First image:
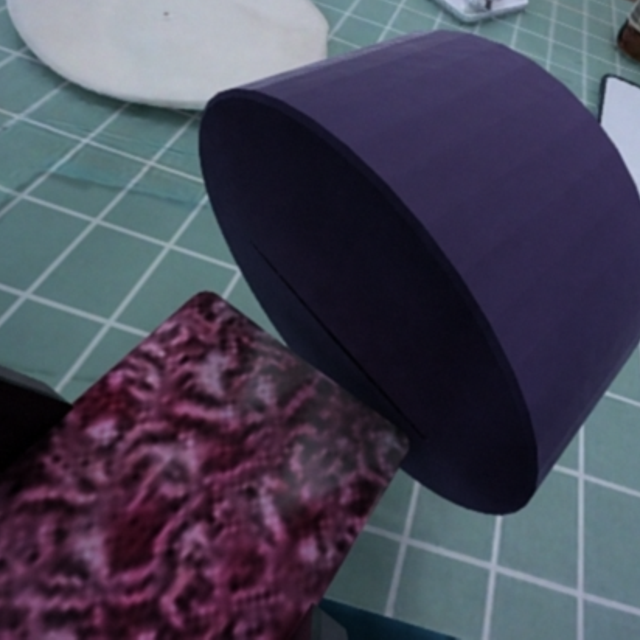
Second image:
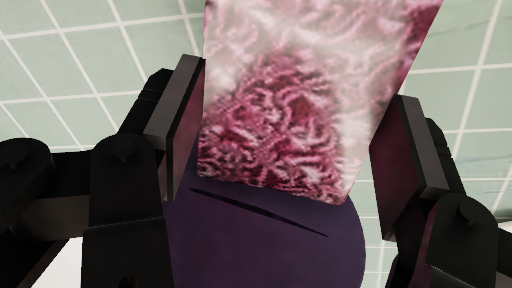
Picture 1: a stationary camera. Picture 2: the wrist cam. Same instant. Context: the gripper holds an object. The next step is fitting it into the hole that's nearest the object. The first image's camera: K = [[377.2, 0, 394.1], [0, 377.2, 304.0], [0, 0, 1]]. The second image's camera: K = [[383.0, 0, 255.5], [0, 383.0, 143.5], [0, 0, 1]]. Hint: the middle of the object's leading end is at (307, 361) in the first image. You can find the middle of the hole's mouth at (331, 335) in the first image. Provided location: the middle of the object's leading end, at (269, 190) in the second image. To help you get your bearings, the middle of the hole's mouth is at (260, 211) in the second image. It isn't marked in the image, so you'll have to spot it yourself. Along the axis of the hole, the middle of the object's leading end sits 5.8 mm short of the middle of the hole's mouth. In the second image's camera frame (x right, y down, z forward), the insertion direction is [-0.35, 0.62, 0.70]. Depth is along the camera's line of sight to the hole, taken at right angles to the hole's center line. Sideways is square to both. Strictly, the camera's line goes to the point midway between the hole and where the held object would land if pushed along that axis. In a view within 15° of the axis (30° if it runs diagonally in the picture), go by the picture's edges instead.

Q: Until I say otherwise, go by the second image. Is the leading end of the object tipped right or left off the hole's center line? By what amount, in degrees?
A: right, 12.7°

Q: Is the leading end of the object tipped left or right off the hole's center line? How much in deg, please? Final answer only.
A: right, 12.7°

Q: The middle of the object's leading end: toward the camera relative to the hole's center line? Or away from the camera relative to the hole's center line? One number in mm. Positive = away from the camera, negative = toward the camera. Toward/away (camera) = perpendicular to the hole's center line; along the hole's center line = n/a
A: 6.1

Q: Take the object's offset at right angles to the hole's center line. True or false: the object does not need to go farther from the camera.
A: True
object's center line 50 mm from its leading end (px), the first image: (93, 614)
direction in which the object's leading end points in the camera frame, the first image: [0.54, -0.70, 0.47]
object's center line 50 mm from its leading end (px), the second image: (298, 82)
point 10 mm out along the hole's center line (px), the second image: (270, 197)
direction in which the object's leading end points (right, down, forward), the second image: [-0.14, 0.71, 0.69]
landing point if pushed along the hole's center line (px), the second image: (264, 198)
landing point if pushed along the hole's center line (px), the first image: (328, 345)

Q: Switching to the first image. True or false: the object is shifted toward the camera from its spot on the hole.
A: False
